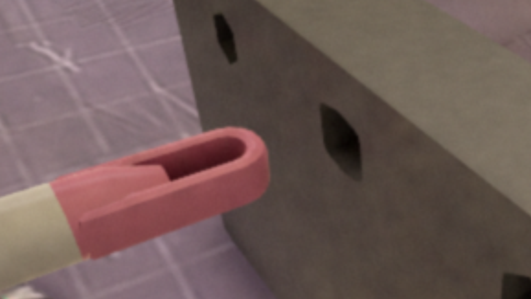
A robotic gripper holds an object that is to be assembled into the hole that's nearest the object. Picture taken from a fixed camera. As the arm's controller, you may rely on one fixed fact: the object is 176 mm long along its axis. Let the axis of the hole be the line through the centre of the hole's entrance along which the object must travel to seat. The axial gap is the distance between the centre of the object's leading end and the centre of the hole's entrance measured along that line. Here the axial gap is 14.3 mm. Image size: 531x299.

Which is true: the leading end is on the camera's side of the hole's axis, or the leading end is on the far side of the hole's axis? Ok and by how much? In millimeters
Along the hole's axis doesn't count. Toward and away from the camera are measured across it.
1 mm to the camera's side

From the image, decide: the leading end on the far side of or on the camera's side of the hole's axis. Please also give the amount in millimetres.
1 mm to the camera's side

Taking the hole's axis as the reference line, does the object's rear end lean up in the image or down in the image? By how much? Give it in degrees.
0°
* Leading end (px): (265, 155)
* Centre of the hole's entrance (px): (340, 142)
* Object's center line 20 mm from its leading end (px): (150, 193)
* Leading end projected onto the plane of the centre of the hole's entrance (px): (338, 131)
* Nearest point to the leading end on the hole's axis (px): (268, 167)
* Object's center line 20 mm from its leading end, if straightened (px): (149, 193)
